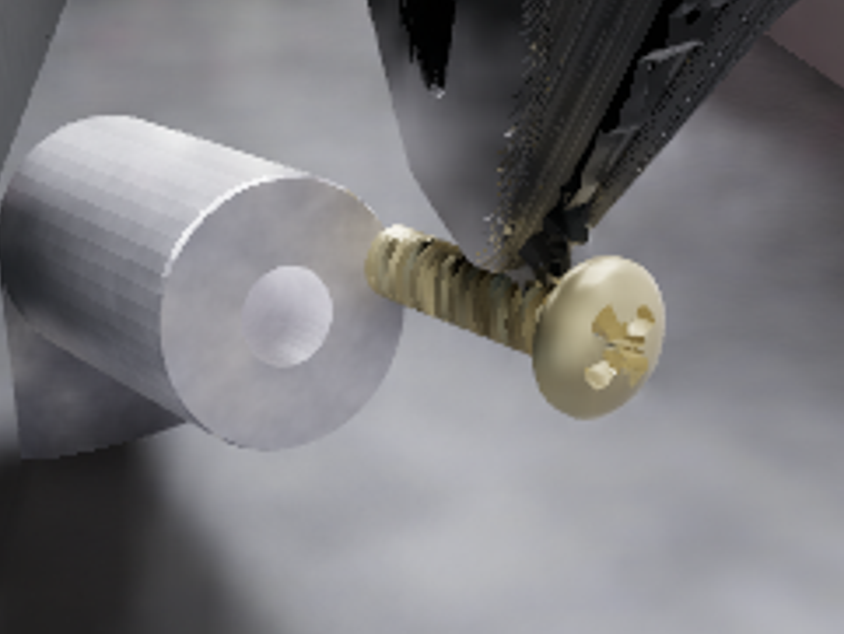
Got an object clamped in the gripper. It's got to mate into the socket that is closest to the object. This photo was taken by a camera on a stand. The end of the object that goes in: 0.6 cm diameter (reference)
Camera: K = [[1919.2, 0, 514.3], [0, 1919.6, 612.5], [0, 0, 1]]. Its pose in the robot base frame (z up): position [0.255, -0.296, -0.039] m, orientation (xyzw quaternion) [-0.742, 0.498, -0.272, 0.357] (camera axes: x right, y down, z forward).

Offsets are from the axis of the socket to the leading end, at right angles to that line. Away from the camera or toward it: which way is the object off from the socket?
away
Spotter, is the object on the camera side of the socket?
No
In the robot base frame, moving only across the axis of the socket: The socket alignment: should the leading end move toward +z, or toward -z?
-z
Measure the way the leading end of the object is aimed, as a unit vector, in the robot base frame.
[0.49, 0.86, -0.16]
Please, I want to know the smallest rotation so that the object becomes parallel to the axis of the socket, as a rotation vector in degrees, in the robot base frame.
[-3, 1, -5]
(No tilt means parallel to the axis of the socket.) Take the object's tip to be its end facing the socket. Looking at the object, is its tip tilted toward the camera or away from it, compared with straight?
toward
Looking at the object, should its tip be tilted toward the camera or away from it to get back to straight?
away
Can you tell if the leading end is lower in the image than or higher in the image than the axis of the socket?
higher
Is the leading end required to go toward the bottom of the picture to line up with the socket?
yes
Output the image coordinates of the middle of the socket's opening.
(287, 316)
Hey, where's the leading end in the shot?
(394, 262)
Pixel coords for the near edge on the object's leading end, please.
(368, 250)
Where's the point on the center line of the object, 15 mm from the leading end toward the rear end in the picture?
(511, 305)
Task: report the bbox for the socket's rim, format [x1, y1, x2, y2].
[241, 266, 331, 366]
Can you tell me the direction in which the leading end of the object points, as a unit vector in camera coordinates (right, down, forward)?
[-0.64, -0.35, 0.69]
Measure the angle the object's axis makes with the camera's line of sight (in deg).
39°
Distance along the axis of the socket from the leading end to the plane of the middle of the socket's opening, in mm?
0 mm
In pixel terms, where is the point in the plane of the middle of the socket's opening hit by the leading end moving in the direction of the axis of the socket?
(392, 261)
